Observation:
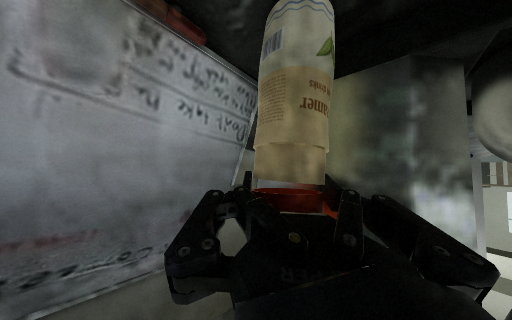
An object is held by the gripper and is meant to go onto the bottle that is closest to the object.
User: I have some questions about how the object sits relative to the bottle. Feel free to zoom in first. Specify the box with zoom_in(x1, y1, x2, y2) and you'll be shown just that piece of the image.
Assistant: zoom_in(230, 120, 360, 250)
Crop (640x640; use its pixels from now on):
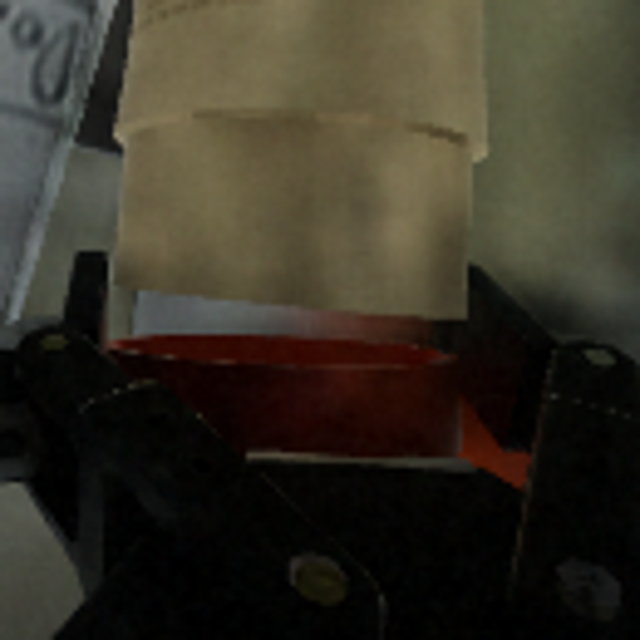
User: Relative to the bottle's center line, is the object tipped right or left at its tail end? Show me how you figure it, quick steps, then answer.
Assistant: Leading end at (272, 346)
20 mm back along its center line: (272, 440)
If it were straight, that would be at (266, 440)
The difference has a component of 6.0 px right
At about 4.76 px/mm, that's 6.0 / 4.76 = 1.3 mm
Its tail end leans asin(1.3 / 20) = 4° that way, so its leading end points left
Final answer: Right
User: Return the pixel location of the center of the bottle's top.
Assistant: (278, 299)
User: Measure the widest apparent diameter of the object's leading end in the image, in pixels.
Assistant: 356 px
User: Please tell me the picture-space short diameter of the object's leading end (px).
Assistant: 30 px
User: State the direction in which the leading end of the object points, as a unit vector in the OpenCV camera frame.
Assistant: [0.02, -0.99, 0.11]
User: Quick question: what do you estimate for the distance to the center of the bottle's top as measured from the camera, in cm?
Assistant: 15.2 cm
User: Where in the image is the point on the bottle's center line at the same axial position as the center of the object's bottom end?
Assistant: (274, 352)
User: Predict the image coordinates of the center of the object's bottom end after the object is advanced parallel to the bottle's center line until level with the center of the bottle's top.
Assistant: (276, 297)
